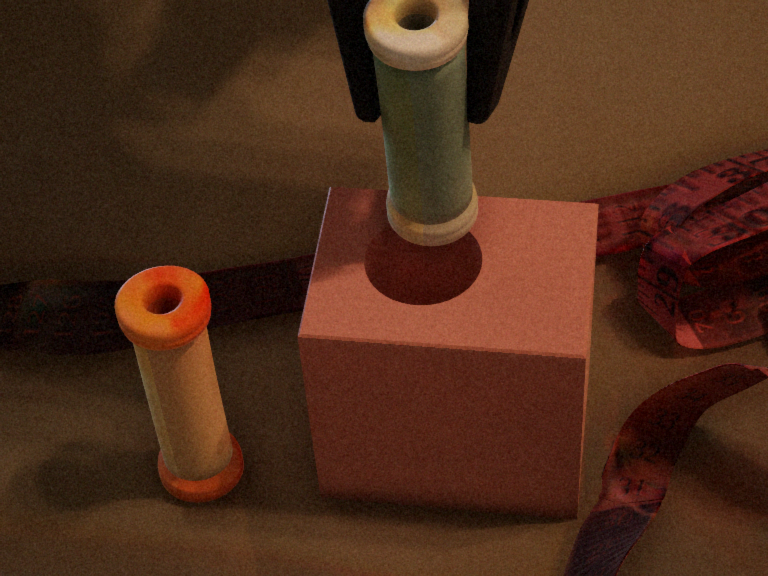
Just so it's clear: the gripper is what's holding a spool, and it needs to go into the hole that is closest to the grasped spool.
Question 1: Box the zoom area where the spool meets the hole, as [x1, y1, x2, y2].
[200, 0, 640, 440]
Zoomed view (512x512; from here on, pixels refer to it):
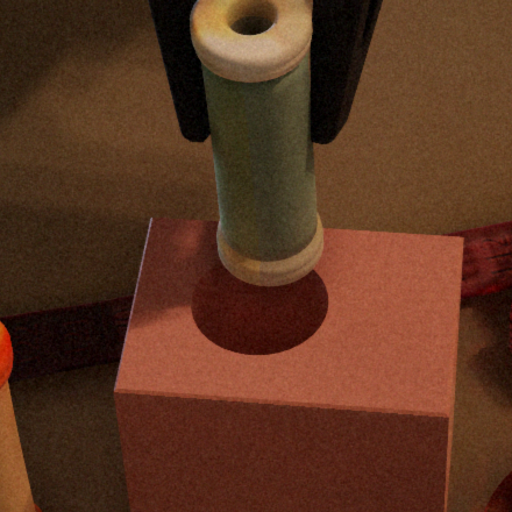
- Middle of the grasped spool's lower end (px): (270, 247)
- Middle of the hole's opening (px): (259, 302)
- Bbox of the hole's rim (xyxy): [191, 251, 328, 355]
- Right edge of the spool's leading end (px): (324, 244)
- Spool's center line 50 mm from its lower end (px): (253, 45)
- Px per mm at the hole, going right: 5.9
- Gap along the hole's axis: 4.1 mm
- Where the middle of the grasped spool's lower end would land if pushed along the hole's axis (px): (271, 263)
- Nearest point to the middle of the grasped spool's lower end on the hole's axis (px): (258, 286)
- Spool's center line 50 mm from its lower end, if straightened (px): (260, 25)
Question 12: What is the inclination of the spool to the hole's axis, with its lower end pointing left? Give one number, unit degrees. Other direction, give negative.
-1
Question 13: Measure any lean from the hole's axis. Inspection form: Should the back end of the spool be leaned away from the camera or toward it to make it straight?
The back end should be leaned 5° away from the camera.
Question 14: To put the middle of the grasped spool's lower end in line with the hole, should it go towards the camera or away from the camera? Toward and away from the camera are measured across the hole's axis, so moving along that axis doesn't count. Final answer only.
Towards
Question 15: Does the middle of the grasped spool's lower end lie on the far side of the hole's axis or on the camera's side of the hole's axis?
Far side
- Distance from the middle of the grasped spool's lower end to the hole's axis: 9.0 mm
